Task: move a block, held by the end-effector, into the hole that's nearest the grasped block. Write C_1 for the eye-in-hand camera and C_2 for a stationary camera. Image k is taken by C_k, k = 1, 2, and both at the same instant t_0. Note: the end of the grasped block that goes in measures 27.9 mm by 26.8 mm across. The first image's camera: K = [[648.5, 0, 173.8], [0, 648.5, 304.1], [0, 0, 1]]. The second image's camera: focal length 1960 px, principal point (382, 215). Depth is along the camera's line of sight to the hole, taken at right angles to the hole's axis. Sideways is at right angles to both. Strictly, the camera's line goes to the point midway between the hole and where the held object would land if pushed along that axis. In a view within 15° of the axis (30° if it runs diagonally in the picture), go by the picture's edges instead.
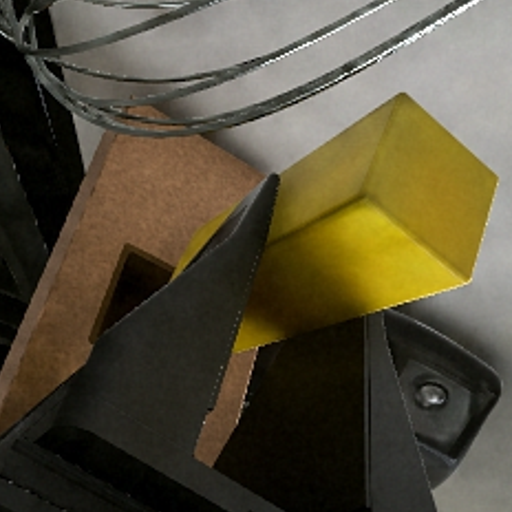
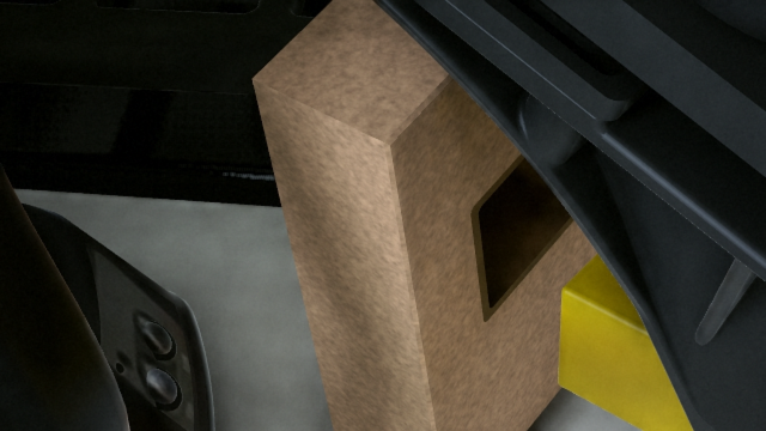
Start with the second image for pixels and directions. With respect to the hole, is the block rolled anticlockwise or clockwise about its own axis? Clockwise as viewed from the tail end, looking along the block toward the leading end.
clockwise

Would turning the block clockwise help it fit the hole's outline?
No.

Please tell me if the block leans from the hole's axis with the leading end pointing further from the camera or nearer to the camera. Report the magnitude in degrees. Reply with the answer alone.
further, 0.7°

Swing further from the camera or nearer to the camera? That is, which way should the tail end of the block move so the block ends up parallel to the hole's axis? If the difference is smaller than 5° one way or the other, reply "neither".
neither

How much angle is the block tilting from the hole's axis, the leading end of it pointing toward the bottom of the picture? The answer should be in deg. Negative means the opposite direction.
-0.6
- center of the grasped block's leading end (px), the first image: (214, 291)
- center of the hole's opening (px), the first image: (158, 314)
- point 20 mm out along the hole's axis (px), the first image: (187, 299)
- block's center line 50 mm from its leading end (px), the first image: (325, 239)
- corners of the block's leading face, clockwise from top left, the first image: (195, 229), (266, 281), (234, 355), (156, 303)
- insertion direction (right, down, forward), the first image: [-0.43, 0.23, 0.87]
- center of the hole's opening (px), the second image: (530, 208)
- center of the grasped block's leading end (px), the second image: (598, 296)
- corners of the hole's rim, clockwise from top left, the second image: (572, 104), (578, 207), (489, 311), (478, 210)
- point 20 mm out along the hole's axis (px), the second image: (617, 250)
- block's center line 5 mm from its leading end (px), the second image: (620, 307)
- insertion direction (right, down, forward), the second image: [-0.79, -0.40, 0.46]
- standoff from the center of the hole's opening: 20.3 mm
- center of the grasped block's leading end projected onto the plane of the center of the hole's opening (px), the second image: (511, 252)
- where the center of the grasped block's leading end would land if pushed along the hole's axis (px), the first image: (183, 307)

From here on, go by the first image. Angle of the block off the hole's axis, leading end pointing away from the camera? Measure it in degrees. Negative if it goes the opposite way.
-0.3
